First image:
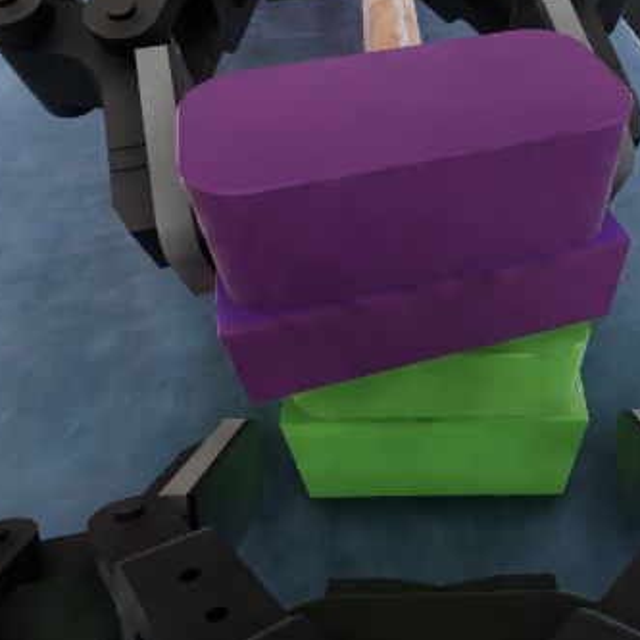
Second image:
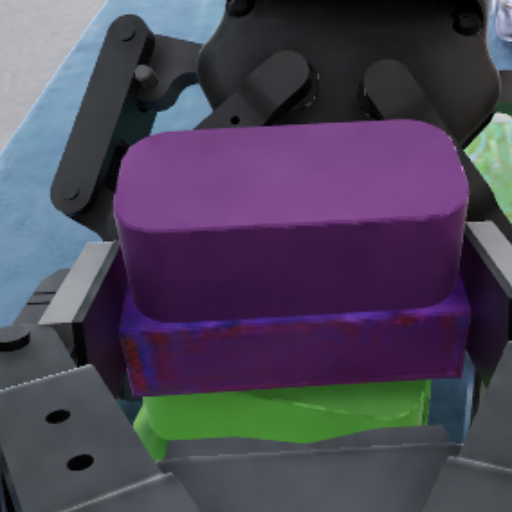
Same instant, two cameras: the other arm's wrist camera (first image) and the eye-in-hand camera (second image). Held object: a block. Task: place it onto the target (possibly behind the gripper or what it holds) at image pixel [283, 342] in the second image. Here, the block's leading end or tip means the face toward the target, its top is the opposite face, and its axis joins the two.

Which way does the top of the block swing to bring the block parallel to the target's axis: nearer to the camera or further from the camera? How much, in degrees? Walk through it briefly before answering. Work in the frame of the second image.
If it were straight, the block would be seen about 42° from end-on
It's seen about 41° from end-on
Its top leans 42 - 41 = 1° nearer to the camera, so its leading end points further from the camera
Answer: Further, 1°
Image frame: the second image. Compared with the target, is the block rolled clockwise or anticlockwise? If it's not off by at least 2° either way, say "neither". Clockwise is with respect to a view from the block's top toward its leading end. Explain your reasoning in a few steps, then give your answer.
Across its leading end, its midline runs from (141, 335) to (447, 318)
Matched to the target, that would run from (150, 304) to (450, 351)
So it's rolled about 16° anticlockwise
Answer: Anticlockwise
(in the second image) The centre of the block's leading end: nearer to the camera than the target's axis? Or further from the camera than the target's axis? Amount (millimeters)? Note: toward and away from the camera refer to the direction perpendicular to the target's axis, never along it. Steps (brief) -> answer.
The second image: leading end at (294, 327), target at (283, 342)
The first image: leading end at (417, 294), target at (428, 295)
Let g be the gap along the axis, d the offset away from the second image's camera, and s the offset to the right in the second image
s ≈ 2.5 mm
In the second image it looks 3.0 mm out along the axis: 0.66 g + 0.75 d - 0.01 s = 3.0
In the first image it looks 0.2 mm out along the axis: 0.65 g - 0.74 d - 0.17 s = 0.2
Solving: g = 2.8 mm, d = 1.6 mm
Answer: Further, 1.6 mm
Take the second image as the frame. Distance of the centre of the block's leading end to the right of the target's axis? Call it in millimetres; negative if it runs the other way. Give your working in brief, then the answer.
Leading end at (294, 327), target at (283, 342)
Gap along the axis ≈ 2.8 mm
Pushed straight on, it lands at (295, 336)
Its miss has a component of 11.7 px to the right
Scale that way ≈ 4.75 px/mm
Offset = 11.7 / 4.75 = 2.5 mm
Answer: 2.5
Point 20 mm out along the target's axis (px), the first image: (424, 218)
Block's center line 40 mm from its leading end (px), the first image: (406, 103)
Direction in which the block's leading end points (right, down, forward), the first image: [0.02, 0.68, 0.73]
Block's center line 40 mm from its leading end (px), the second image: (289, 176)
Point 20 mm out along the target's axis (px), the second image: (281, 273)
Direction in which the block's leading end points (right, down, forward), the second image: [0.02, 0.79, 0.62]
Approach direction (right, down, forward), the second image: [0.01, 0.80, 0.60]
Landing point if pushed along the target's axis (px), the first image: (418, 303)
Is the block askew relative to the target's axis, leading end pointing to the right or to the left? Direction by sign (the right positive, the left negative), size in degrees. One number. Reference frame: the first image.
0
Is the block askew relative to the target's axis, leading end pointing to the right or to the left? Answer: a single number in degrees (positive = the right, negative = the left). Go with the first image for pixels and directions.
0
